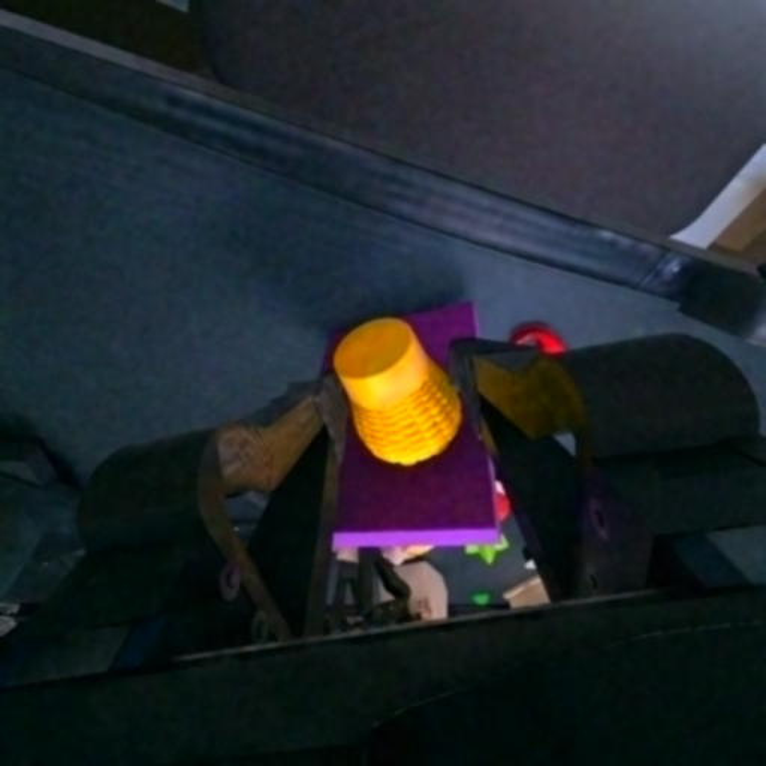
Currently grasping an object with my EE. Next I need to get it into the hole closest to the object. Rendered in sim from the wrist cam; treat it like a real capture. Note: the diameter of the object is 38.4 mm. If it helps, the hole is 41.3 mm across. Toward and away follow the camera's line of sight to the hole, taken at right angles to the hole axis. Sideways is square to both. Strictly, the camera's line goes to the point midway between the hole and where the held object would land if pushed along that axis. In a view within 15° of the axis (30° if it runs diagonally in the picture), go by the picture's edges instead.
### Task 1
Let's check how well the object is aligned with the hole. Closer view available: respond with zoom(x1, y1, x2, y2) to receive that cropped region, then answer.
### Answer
zoom(310, 330, 550, 570)
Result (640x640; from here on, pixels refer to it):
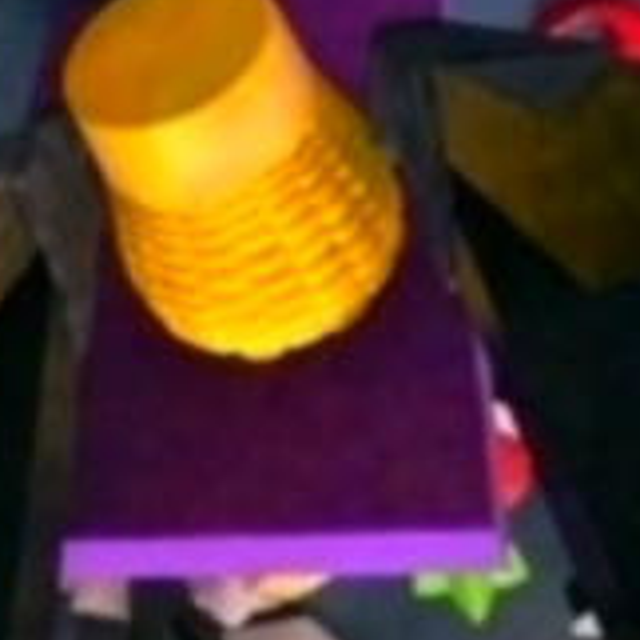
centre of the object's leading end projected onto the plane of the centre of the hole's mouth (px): (299, 291)
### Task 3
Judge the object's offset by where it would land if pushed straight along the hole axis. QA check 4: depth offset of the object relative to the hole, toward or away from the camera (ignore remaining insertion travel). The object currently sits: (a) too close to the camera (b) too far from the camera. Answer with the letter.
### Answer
a
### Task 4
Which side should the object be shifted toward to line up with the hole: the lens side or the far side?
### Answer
the far side
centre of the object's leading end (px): (271, 239)
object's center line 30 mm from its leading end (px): (194, 97)
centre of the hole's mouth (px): (272, 242)
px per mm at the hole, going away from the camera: 5.0
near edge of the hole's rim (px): (327, 342)
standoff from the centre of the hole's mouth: 14.0 mm
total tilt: 1°
